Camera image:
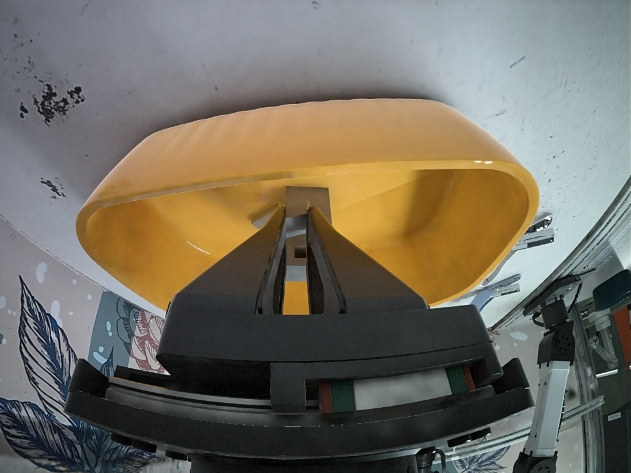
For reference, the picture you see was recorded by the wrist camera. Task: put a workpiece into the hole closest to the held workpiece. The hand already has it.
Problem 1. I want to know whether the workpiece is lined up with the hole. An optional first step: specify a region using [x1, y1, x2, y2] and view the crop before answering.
[230, 150, 340, 260]
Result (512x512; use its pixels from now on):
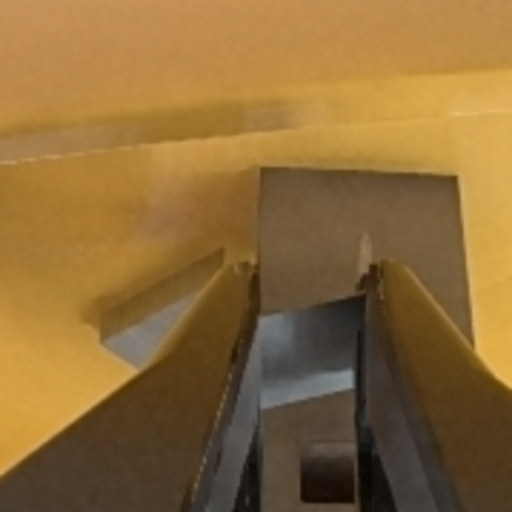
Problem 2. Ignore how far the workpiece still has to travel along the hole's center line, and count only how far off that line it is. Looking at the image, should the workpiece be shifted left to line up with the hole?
No
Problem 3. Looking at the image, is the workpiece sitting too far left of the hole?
Yes
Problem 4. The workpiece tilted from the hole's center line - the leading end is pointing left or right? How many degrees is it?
0.0°
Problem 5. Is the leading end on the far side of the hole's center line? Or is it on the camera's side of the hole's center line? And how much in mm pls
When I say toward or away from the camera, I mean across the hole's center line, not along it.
Far side, 3.5 mm
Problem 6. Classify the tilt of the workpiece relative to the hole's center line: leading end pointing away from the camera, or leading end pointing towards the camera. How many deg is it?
Away, 15.2°
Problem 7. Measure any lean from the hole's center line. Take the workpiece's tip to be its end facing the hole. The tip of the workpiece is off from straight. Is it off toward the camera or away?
away
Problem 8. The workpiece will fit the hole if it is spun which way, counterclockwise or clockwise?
clockwise
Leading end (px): (304, 372)
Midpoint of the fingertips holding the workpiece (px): (312, 330)
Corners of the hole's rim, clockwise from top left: (299, 442), (423, 445), (427, 505), (300, 503)
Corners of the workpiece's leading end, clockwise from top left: (242, 360), (352, 334), (366, 384), (255, 410)
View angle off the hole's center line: 31.1°
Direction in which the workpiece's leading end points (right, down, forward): [-0.09, 0.32, 0.94]
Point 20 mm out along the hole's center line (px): (380, 377)
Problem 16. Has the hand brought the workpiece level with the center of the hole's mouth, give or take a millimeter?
No
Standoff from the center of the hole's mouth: 13.9 mm
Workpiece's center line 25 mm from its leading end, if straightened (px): (319, 222)
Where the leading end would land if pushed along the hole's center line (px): (297, 439)
